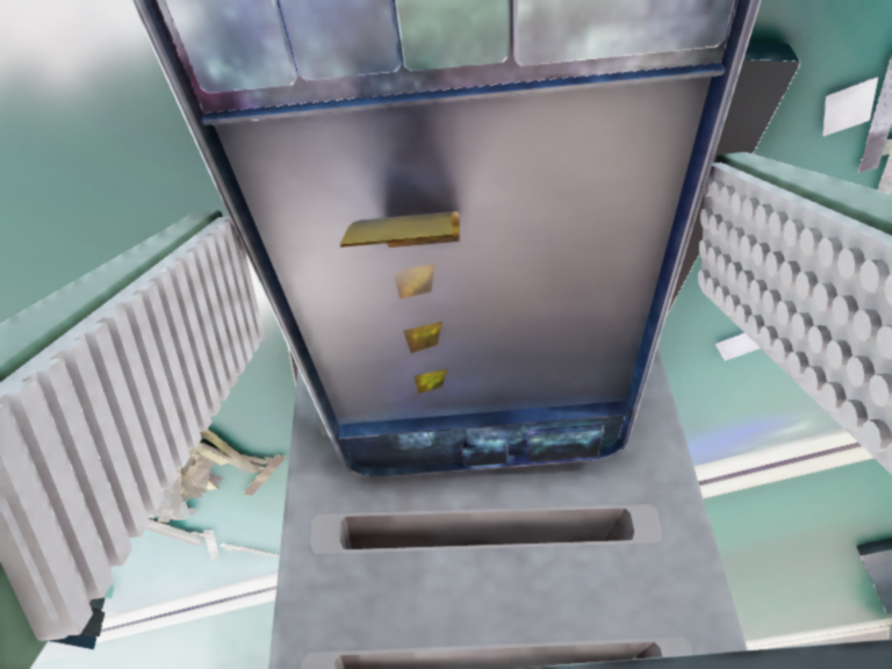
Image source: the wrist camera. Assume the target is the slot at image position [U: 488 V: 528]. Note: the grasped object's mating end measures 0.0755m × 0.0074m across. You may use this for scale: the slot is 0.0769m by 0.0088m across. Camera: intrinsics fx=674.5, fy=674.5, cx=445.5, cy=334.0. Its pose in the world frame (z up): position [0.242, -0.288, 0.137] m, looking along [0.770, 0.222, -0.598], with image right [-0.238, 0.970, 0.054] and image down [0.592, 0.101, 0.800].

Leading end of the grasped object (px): [484, 459]
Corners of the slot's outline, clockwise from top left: [340, 516], [629, 508], [636, 540], [339, 549]
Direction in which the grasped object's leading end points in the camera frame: [0.08, 0.59, 0.80]
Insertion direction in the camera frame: [-0.04, 0.60, 0.80]
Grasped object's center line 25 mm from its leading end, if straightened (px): [494, 412]
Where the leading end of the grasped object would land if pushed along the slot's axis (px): [483, 465]
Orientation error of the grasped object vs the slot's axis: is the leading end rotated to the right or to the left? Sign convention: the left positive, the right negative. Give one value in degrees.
-7
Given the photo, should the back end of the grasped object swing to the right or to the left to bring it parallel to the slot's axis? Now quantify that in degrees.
7° right
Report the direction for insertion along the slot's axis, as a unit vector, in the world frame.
[0.98, 0.19, 0.00]
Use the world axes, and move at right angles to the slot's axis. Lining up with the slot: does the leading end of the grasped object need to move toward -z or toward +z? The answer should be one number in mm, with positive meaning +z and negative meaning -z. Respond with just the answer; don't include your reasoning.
+18
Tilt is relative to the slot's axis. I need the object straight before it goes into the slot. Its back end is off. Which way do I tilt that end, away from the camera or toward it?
Away from the camera.
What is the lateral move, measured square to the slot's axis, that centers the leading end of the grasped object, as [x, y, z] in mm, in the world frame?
[0.0, -0.3, 18.0]
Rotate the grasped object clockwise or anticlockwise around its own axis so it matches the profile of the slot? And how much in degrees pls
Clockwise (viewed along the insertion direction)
0°
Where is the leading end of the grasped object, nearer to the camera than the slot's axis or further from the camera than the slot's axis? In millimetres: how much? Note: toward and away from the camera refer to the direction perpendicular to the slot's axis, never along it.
17 mm further
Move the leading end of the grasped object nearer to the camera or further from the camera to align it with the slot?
Nearer
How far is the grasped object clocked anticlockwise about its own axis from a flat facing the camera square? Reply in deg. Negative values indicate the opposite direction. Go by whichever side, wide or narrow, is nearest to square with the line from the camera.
+1
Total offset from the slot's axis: 18 mm
